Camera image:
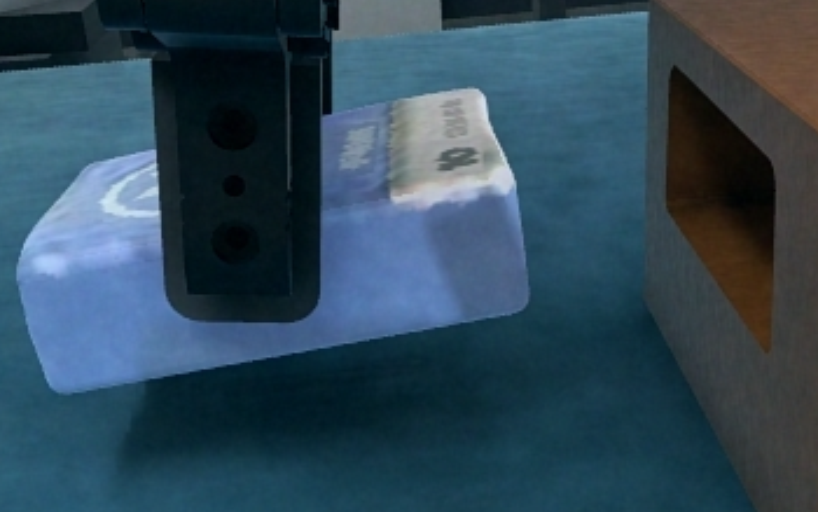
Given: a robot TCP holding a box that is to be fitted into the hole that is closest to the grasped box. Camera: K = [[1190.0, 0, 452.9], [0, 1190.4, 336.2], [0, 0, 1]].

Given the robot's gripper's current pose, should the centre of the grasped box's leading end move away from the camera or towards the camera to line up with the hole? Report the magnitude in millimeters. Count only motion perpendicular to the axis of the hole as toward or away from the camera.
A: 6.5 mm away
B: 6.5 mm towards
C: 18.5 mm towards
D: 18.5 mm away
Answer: C
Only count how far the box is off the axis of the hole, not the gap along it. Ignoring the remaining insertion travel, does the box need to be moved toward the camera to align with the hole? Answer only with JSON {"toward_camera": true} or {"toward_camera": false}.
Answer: {"toward_camera": true}
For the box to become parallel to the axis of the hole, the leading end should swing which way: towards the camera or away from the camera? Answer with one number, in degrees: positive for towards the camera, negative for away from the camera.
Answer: -3
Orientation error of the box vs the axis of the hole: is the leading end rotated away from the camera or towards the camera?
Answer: Towards
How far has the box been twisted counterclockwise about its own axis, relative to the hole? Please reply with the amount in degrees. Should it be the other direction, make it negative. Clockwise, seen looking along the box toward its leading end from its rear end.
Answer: 0
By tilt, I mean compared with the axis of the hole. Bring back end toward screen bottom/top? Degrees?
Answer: Toward screen top, 7°
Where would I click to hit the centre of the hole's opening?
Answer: [713, 191]
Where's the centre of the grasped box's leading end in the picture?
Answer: [509, 184]
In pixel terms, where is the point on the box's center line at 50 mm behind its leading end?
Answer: [214, 242]
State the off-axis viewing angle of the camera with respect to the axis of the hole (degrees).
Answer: 75°
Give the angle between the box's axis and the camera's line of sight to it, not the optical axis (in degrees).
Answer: 88°
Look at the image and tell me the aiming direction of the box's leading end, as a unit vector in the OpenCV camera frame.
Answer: [0.98, -0.19, -0.03]
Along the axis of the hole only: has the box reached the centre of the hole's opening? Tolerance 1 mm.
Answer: No
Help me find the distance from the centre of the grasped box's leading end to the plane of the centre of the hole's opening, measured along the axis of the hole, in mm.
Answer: 29.1 mm
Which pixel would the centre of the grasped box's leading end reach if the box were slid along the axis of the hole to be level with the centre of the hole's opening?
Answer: [682, 171]
